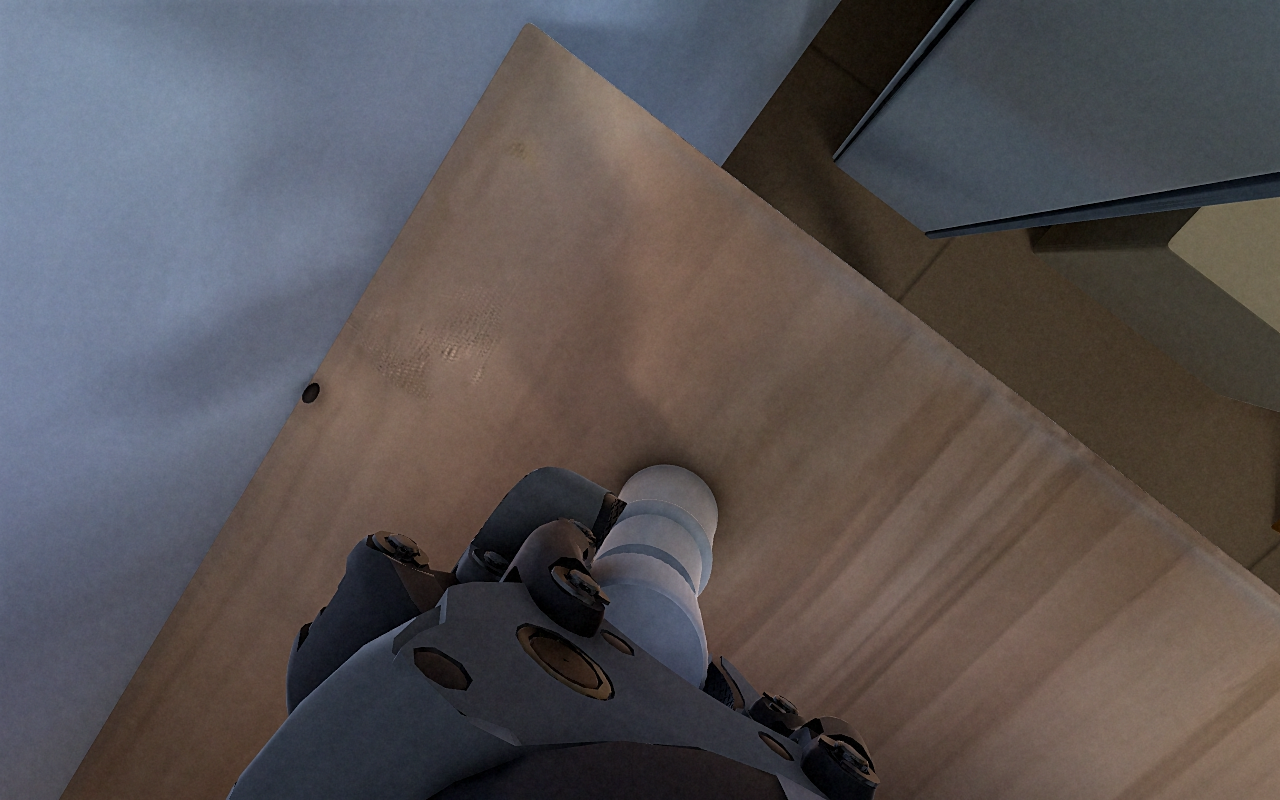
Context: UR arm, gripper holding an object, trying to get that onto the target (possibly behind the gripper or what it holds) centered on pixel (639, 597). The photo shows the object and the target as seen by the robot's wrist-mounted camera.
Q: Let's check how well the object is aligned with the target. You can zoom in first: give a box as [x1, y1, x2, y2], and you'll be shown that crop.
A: [480, 460, 740, 720]
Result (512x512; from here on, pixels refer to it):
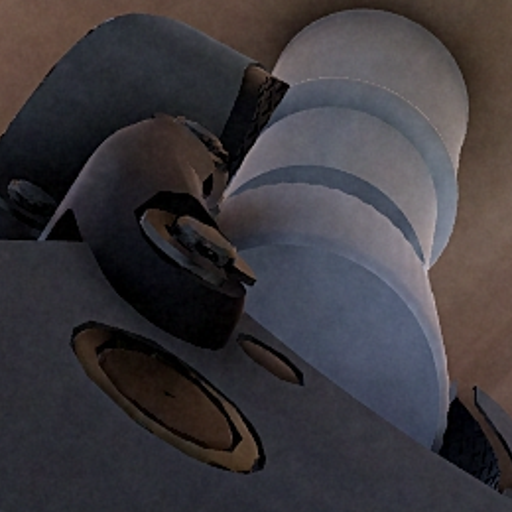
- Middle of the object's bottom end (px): (293, 324)
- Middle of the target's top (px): (313, 270)
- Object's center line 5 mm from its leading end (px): (292, 338)
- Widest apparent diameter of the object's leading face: 286 px
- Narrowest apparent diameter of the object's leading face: 281 px
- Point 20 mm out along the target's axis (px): (288, 345)
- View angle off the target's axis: 29°

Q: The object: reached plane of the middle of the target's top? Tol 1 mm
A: No
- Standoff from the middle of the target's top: 18 mm
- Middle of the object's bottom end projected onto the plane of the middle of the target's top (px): (316, 256)

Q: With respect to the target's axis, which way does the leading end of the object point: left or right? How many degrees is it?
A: Left, 4°

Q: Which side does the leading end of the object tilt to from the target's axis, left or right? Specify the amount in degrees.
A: Left, 4°

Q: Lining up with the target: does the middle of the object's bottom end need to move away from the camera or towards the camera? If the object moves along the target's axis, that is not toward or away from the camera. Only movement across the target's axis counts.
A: Away

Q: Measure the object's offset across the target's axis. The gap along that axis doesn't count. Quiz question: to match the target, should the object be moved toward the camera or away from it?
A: Away from it

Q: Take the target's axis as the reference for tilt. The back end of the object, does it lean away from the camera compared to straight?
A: No

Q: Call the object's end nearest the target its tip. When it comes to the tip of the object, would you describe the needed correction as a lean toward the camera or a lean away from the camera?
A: Toward
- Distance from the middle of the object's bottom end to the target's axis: 2 mm
